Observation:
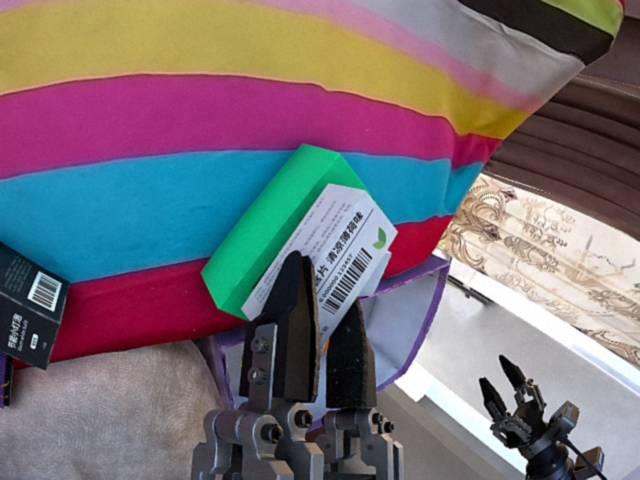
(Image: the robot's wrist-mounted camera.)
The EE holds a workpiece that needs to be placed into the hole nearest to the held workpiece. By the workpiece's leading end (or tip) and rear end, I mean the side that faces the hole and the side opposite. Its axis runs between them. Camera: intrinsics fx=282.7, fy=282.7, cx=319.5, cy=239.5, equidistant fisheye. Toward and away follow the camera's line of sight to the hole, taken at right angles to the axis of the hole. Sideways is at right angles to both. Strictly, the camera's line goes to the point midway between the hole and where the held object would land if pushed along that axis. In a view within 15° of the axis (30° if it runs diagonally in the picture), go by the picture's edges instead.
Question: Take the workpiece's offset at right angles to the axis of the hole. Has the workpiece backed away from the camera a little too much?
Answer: No

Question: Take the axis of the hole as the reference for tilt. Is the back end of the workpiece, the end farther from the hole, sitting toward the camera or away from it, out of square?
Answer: Toward the camera

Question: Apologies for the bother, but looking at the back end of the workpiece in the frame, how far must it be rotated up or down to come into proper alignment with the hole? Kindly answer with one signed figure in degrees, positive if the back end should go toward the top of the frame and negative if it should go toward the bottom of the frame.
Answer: -6°

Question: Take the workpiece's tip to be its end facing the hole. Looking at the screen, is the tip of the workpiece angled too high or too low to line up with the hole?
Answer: Too low

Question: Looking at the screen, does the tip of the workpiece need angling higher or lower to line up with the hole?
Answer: Higher
